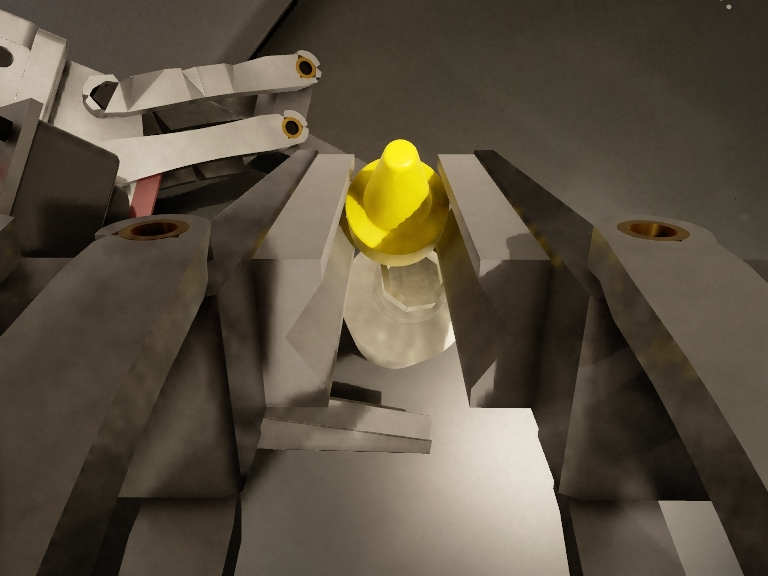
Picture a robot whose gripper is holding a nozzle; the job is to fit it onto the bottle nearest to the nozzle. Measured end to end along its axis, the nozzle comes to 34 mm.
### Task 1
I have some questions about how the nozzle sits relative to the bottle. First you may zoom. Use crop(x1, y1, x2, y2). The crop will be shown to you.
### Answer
crop(270, 110, 510, 350)
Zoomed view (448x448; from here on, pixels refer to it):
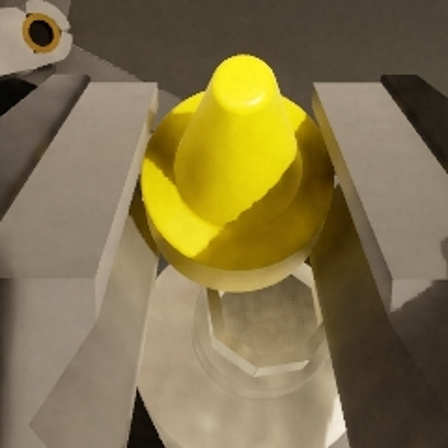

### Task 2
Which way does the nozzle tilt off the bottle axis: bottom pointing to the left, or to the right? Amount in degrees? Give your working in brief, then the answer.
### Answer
Bottom at [235, 207]
30 mm back along its center line: [242, 101]
If it were straight, that would be at [250, 112]
The difference has a component of 8.2 px to the left
At about 11.76 px/mm, that's 8.2 / 11.76 = 0.7 mm
Its rear end leans asin(0.7 / 30) = 1° that way, so its bottom points to the right
So: 1° right

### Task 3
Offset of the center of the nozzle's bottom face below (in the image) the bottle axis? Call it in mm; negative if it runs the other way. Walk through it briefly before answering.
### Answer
Bottom at [235, 207], bottle at [272, 301]
Gap along the axis ≈ 1.5 mm
Pushed straight on, it lands at [234, 211]
Its miss has a component of 89.7 px toward the top of the picture
Scale that way ≈ 8.59 px/mm
Offset = 89.7 / 8.59 = 10.4 mm
So: -10.4

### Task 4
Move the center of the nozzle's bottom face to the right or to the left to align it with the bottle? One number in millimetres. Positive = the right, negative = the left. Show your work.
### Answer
Bottom at [235, 207], bottle at [272, 301]
Gap along the axis ≈ 1.5 mm
Pushed straight on, it lands at [234, 211]
Its miss has a component of 37.1 px to the left
Scale that way ≈ 8.78 px/mm
Offset = 37.1 / 8.78 = 4.2 mm
So: 4.2

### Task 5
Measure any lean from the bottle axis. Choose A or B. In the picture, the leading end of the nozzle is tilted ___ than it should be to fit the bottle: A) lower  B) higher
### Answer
A

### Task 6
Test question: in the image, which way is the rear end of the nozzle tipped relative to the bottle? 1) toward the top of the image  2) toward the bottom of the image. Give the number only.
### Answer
1

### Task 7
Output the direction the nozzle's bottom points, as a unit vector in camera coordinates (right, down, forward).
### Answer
[0.00, 0.19, 0.98]

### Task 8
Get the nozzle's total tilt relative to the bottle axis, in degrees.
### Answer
2
